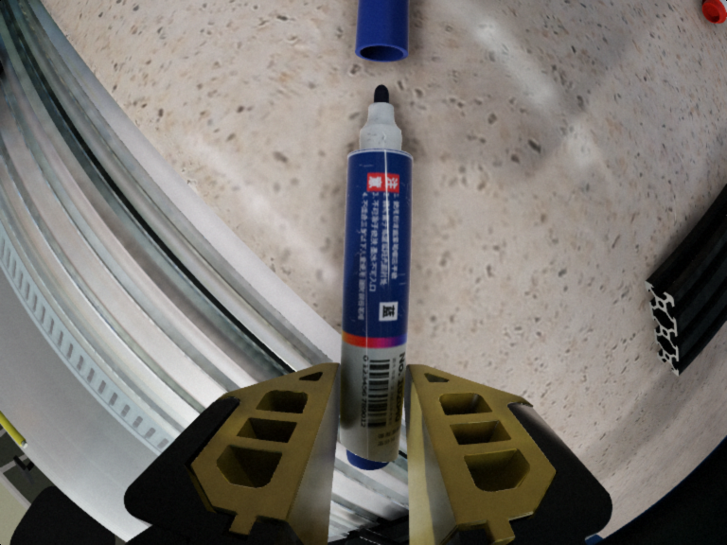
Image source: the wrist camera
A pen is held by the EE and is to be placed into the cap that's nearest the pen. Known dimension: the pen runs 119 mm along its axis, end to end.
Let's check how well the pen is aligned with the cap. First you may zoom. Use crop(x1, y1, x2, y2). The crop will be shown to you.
crop(310, 20, 480, 190)
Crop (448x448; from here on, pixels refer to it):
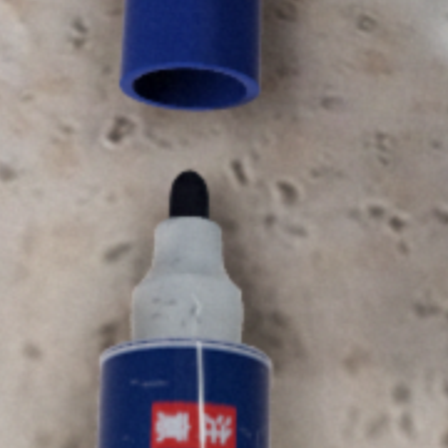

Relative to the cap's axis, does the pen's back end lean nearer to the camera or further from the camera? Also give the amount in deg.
14 deg nearer
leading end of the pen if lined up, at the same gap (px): [187, 159]
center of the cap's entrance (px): [189, 89]

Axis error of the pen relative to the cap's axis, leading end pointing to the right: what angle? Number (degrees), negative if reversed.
-1
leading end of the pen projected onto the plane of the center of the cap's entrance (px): [192, 104]
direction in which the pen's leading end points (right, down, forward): [0.03, -1.00, -0.09]
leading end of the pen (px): [189, 171]

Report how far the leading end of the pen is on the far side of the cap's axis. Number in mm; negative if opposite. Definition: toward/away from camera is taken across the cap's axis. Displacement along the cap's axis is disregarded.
+5.1

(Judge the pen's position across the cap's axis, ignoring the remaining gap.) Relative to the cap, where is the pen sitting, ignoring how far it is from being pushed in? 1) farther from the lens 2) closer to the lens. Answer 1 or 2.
1
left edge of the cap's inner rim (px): [132, 87]
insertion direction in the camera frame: [0.04, -0.95, -0.32]
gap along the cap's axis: 8.7 mm
